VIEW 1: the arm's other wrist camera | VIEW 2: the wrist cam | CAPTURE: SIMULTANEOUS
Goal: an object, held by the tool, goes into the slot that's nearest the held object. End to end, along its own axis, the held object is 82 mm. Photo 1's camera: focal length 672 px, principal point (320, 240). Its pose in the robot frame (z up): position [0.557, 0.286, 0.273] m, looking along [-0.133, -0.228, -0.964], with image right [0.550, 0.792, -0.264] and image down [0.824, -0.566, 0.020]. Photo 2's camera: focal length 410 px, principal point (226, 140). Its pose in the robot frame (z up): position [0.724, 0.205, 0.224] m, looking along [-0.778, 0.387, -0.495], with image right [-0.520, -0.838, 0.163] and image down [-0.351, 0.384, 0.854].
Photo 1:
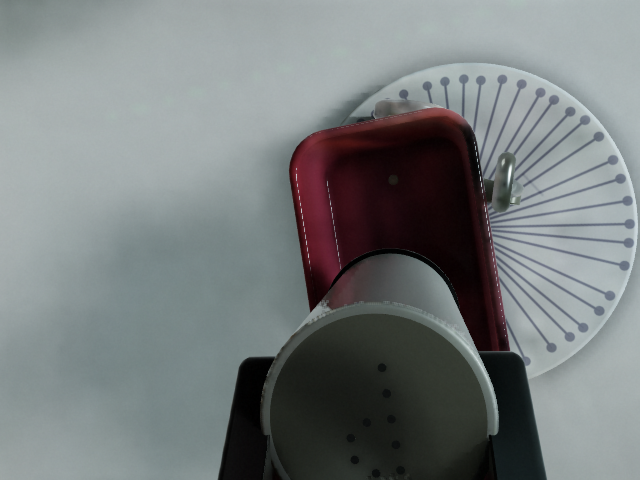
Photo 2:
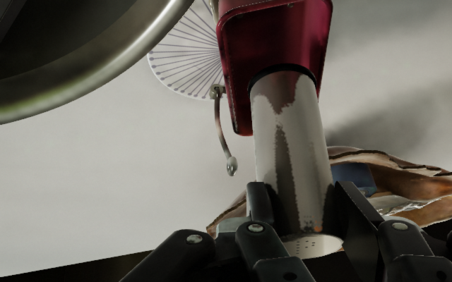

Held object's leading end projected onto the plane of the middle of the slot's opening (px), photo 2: (279, 79)
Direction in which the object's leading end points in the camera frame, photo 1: [0.13, -0.06, 0.99]
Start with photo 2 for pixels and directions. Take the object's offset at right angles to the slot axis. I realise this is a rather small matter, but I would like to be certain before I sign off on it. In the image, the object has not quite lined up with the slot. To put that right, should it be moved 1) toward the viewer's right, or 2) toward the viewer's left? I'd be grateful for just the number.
2
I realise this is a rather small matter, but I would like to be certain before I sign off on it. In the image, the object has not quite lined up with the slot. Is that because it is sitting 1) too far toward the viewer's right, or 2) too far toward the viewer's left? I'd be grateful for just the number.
1
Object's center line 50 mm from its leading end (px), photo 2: (293, 174)
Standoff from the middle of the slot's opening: 4 mm
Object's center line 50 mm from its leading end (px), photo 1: (384, 362)
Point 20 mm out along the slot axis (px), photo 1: (389, 322)
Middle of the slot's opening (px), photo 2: (275, 80)
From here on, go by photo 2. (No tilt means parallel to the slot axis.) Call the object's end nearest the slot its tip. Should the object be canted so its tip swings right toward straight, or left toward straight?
Left
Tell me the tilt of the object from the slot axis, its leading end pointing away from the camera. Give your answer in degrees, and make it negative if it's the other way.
+4.8
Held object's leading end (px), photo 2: (281, 86)
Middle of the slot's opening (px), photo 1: (402, 311)
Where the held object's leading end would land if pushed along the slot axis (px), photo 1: (393, 312)
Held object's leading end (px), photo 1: (391, 314)
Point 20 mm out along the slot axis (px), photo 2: (284, 112)
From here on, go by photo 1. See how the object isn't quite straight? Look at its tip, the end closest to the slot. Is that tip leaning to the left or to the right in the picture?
Left
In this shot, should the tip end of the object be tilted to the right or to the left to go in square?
It should be tilted to the right.
